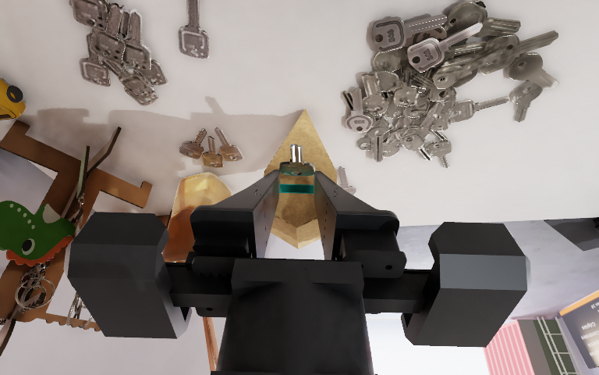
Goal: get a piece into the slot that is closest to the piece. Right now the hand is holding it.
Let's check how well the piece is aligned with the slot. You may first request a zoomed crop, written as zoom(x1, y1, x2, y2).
zoom(260, 90, 390, 220)
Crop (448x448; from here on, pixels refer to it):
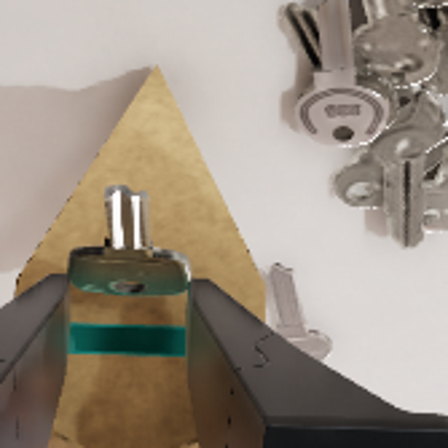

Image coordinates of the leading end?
(130, 292)

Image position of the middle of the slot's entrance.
(135, 340)

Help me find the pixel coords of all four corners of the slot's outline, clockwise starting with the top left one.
(70, 325), (203, 329), (202, 354), (67, 350)

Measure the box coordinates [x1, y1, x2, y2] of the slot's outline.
[67, 325, 203, 354]

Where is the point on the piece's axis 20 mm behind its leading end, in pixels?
(127, 254)

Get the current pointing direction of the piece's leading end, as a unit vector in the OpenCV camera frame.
[0.02, 0.31, 0.95]

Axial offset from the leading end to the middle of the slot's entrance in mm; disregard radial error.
13.6 mm

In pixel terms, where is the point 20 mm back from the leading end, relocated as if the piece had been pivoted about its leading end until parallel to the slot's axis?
(125, 226)

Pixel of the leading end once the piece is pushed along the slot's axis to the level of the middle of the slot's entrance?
(133, 331)

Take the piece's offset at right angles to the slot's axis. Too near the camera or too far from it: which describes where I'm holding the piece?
Too far from it.

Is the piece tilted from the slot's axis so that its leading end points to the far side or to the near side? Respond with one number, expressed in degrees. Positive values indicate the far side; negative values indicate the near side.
16

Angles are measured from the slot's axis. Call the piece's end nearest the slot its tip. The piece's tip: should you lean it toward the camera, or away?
toward

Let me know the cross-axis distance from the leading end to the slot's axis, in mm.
2.1
